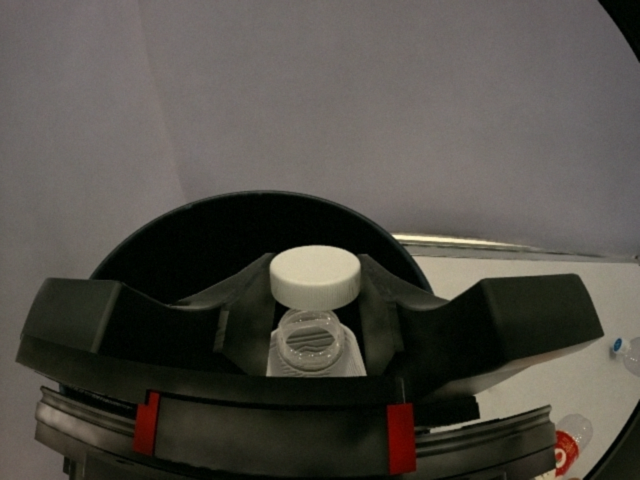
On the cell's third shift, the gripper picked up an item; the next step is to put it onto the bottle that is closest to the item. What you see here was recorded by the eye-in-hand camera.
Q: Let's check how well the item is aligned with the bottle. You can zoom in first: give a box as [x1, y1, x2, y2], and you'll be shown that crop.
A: [230, 240, 400, 410]
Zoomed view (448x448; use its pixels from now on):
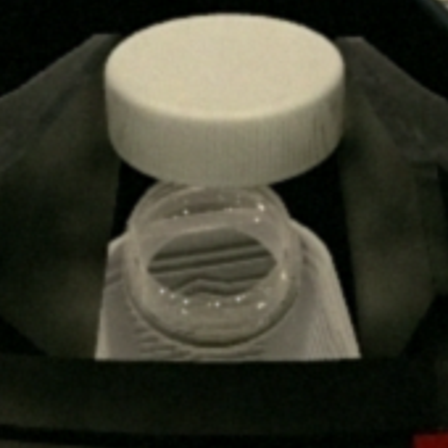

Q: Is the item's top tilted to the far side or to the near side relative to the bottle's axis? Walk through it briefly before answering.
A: If it were straight, the item would be seen about 37° from end-on
It's seen about 60° from end-on
Its top leans 60 - 37 = 23° to the far side, so its leading end points to the near side
=> Far side
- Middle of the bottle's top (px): [209, 231]
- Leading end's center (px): [225, 123]
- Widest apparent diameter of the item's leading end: 234 px
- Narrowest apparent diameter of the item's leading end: 117 px
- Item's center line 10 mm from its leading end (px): [224, 71]
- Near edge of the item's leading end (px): [230, 190]
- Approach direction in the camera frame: [0.00, 0.72, 0.69]
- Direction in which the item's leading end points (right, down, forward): [0.01, 0.93, 0.36]
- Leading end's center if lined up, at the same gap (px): [202, 115]
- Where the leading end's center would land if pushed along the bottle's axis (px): [228, 238]
